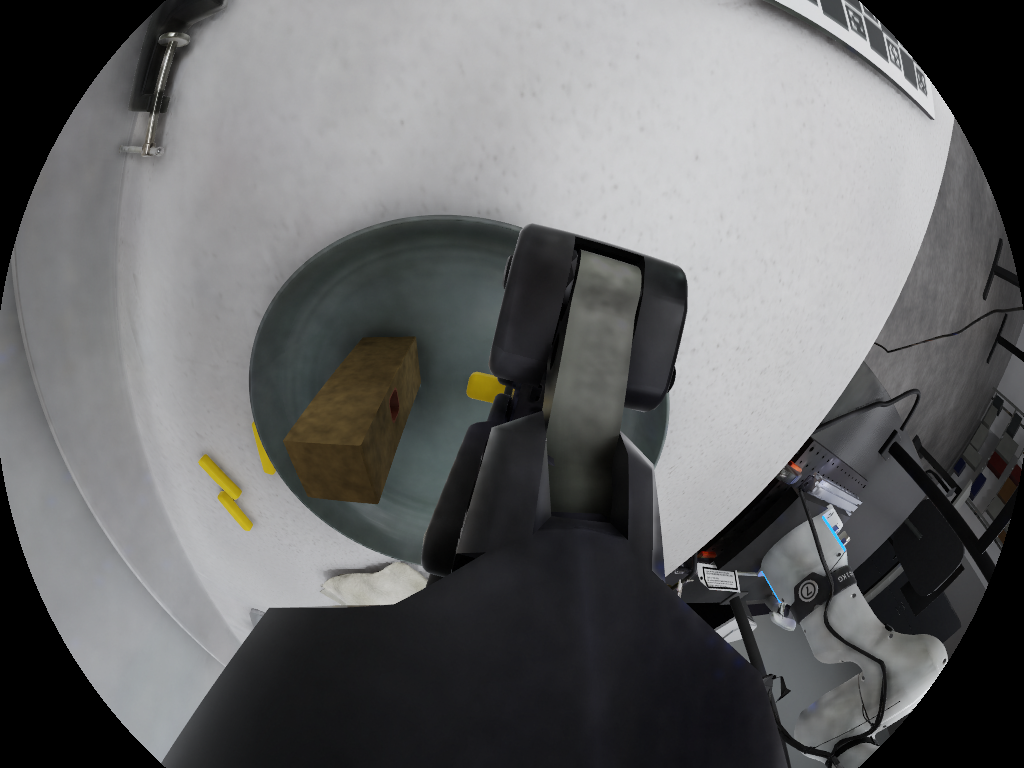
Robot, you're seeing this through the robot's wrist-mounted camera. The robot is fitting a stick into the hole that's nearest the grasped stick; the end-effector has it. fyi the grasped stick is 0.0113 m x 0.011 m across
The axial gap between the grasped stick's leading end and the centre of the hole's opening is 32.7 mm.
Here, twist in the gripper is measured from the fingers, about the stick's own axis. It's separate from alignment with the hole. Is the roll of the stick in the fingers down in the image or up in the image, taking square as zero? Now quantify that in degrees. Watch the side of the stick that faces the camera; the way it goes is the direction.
11° up
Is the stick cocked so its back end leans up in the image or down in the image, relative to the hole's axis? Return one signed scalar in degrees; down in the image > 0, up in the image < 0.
13
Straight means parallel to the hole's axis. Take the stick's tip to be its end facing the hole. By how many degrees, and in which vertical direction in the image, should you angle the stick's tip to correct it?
13° down
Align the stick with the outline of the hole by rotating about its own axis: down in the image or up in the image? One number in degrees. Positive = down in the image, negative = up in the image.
19
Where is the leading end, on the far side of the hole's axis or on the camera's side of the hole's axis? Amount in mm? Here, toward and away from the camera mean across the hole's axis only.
3.4 mm to the far side
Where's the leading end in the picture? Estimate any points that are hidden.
[468, 383]
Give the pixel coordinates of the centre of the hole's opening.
[394, 405]
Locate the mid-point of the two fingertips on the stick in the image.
[530, 397]
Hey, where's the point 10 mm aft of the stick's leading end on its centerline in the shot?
[490, 388]
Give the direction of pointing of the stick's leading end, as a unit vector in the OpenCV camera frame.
[-0.97, -0.22, -0.04]
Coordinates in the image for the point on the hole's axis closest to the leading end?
[467, 405]
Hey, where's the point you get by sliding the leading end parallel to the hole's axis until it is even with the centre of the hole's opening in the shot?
[396, 383]
